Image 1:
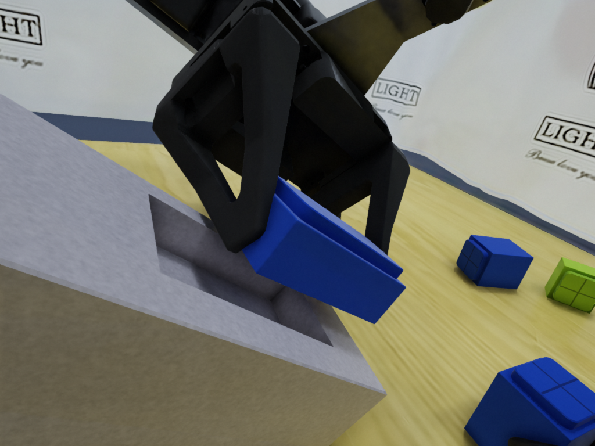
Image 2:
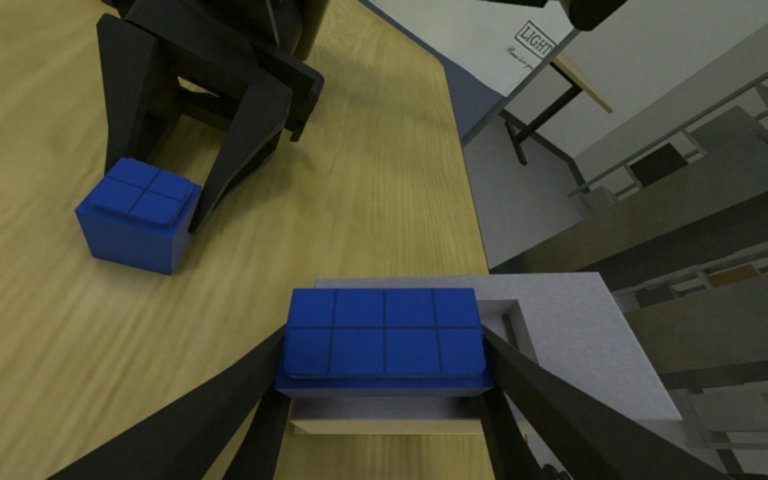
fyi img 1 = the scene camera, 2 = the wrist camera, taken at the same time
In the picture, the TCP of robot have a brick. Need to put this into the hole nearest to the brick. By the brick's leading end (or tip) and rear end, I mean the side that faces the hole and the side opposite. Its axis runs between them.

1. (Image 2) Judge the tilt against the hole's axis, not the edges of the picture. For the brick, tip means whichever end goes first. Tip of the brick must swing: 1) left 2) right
2

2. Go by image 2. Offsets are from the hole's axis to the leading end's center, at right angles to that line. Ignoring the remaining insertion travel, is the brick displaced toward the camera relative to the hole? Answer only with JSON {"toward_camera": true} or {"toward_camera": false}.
{"toward_camera": true}

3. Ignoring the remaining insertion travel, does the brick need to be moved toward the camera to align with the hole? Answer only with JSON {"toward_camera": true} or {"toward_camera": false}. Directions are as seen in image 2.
{"toward_camera": false}

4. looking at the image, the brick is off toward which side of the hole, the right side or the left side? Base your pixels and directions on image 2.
the left side

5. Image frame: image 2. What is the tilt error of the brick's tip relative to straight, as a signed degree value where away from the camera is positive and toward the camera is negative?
+5°
